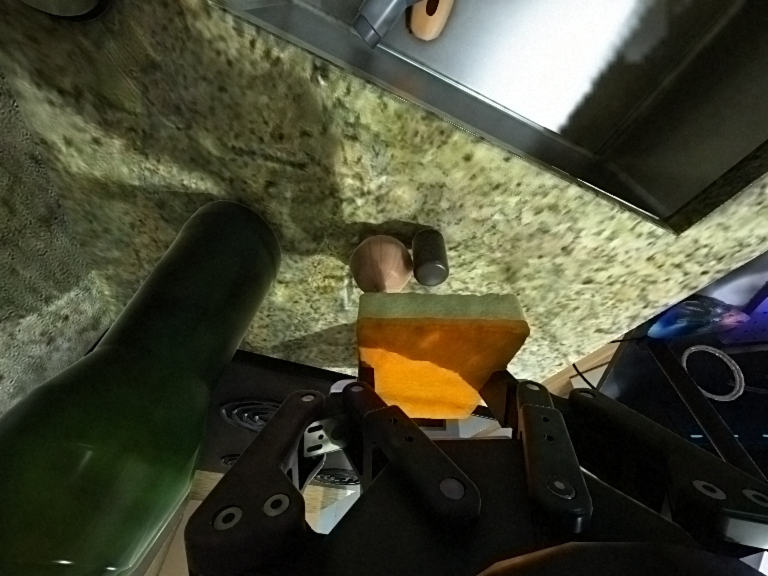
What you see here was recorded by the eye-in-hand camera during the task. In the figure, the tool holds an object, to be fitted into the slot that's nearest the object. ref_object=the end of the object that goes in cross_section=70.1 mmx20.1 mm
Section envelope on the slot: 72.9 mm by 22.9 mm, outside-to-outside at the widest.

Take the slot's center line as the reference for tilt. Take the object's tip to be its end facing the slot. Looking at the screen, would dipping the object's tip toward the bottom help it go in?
No

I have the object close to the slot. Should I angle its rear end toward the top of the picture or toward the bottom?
Bottom

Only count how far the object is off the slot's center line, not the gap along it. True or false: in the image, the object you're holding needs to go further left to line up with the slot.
True

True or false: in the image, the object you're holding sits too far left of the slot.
False

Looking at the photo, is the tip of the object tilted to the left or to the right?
To the left.

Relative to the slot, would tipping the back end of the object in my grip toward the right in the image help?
No

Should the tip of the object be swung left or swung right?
It should be swung right.

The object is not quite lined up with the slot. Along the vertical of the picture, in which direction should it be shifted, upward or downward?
Downward

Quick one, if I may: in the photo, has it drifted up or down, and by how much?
Up, 17 mm

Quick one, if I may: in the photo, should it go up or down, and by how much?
Down, 17 mm
